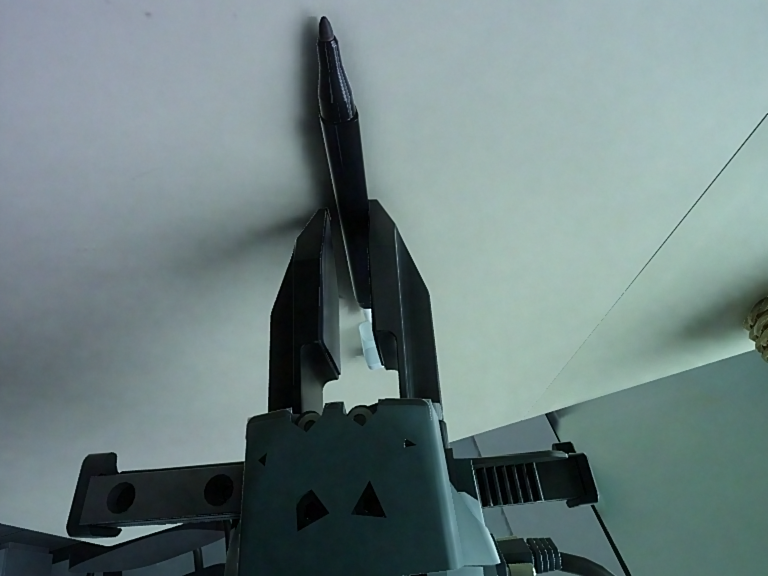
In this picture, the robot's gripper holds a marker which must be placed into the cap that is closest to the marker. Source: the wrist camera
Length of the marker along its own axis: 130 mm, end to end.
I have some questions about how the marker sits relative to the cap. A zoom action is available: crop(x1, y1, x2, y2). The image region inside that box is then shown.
crop(310, 270, 410, 370)
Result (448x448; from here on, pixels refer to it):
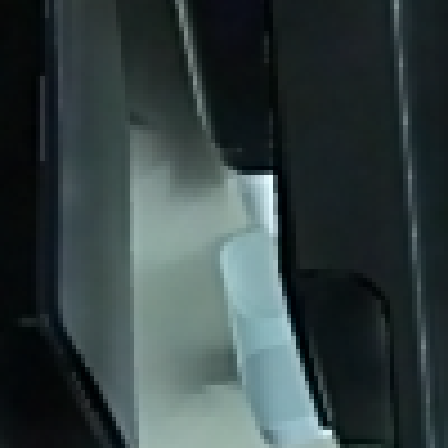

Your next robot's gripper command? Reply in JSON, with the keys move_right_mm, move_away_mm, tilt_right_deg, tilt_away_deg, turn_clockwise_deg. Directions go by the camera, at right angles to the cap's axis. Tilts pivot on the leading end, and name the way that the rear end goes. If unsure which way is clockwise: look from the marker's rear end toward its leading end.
{"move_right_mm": -0.2, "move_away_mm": -0.4, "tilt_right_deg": 1, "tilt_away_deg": 0, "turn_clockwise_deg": 0}
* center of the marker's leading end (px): [272, 232]
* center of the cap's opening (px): [275, 270]
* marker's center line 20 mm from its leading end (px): [255, 123]
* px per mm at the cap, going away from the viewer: 8.6
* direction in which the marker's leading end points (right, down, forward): [0.05, 0.56, 0.83]

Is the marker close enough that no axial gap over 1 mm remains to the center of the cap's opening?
no
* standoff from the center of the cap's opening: 7.2 mm
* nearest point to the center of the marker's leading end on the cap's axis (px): [271, 236]
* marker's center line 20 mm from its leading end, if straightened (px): [259, 124]
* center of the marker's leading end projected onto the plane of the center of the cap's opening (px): [277, 267]
